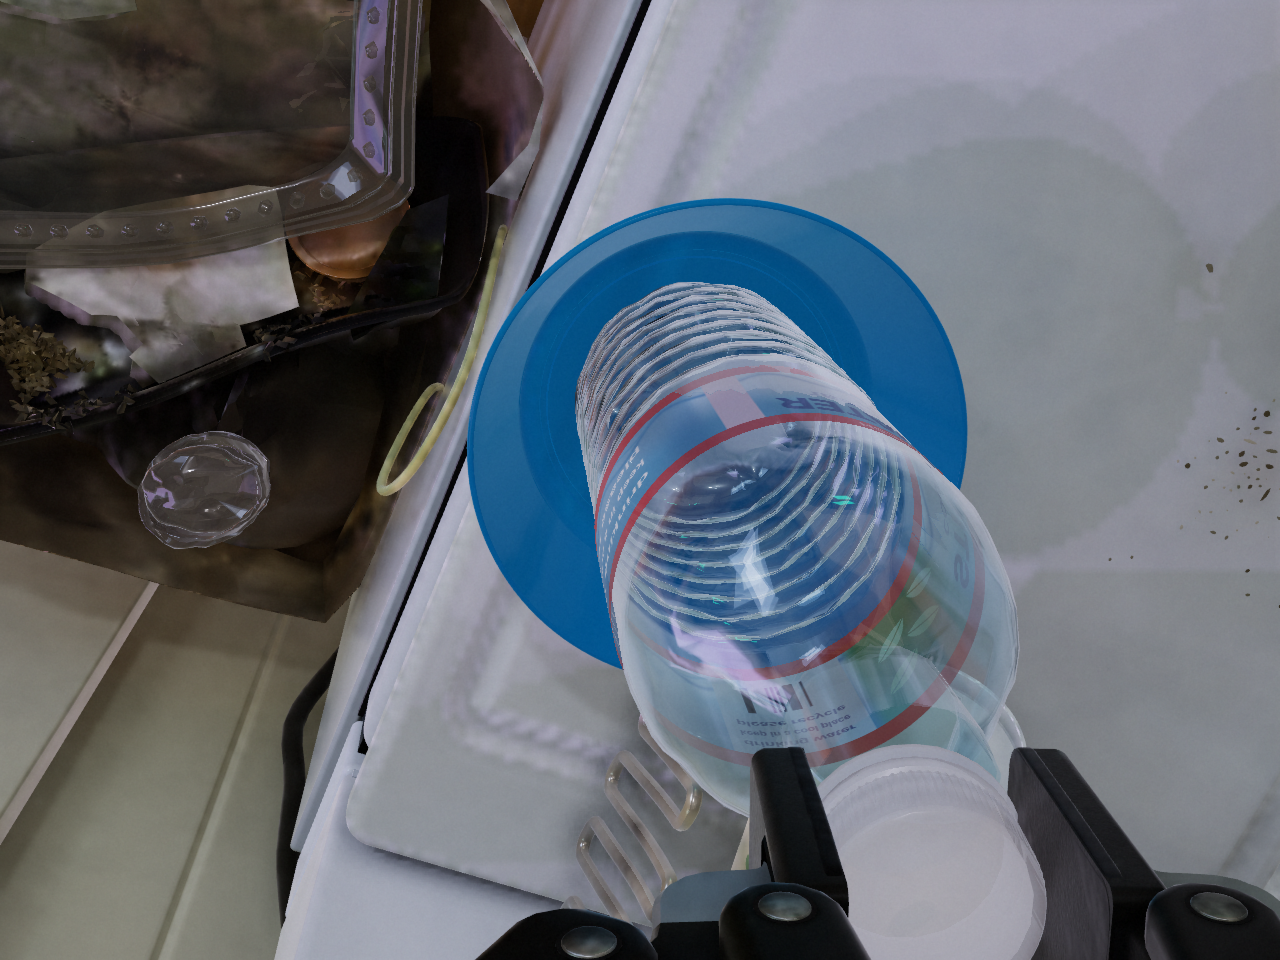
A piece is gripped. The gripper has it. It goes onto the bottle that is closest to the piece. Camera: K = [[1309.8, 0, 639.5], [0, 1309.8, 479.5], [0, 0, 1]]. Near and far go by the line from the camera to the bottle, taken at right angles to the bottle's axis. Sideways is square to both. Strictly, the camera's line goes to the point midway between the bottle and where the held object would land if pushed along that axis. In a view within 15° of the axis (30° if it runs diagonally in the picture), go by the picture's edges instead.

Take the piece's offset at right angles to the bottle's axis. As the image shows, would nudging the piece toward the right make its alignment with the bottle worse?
No
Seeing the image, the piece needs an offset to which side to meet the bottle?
The right
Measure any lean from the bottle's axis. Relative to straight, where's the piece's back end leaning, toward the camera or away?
It's leaning toward the camera.
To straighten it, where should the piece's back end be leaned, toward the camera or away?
It should be leaned away from the camera.
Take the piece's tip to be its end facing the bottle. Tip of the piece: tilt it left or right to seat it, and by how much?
Left by 3°
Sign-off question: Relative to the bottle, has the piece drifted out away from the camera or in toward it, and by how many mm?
Out away from the camera, 5.3 mm
